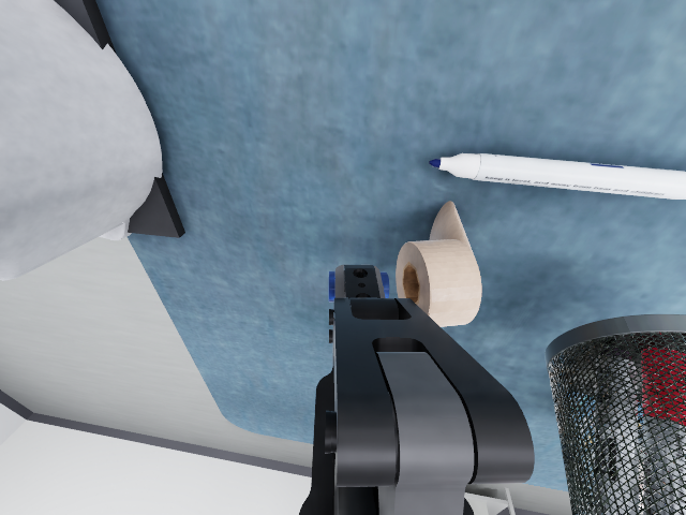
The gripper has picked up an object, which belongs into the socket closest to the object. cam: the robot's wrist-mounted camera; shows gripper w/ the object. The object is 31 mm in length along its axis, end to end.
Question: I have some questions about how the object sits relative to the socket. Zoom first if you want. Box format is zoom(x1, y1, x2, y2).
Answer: zoom(310, 210, 450, 350)
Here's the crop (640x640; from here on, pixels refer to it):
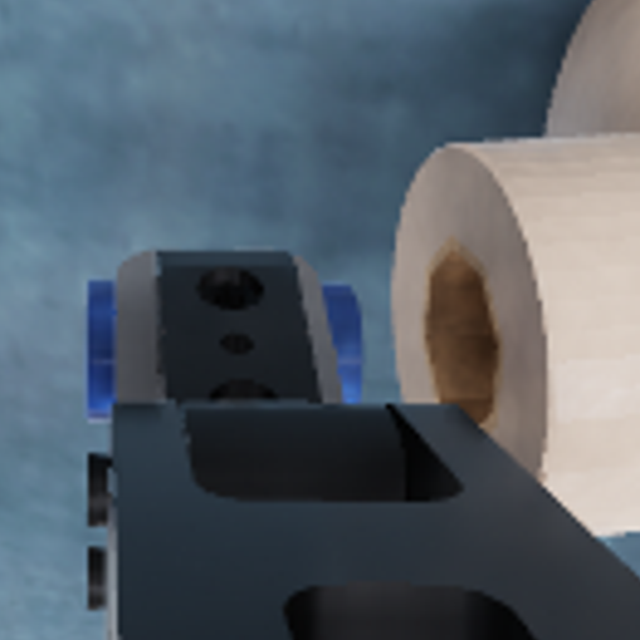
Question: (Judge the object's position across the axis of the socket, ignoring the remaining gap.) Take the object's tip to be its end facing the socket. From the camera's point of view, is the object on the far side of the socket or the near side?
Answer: The far side
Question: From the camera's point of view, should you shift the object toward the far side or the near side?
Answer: The near side
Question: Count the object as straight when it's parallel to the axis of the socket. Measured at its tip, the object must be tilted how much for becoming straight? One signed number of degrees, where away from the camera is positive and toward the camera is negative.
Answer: +5.4°
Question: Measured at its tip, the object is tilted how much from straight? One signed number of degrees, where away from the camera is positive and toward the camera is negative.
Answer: -5.4°
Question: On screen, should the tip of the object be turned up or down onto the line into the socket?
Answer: up
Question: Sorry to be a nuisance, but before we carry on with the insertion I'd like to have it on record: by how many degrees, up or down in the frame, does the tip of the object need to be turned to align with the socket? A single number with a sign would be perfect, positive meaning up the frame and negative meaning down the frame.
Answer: +4.2°
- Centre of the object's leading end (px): (350, 349)
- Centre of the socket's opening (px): (459, 342)
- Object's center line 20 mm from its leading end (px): (181, 349)
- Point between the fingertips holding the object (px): (211, 390)
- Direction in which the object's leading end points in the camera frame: [1.00, 0.00, 0.05]
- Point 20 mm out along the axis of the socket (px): (292, 354)
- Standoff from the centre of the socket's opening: 12 mm
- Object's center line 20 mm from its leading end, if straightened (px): (183, 362)
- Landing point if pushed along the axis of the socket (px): (446, 342)
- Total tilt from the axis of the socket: 6.8°
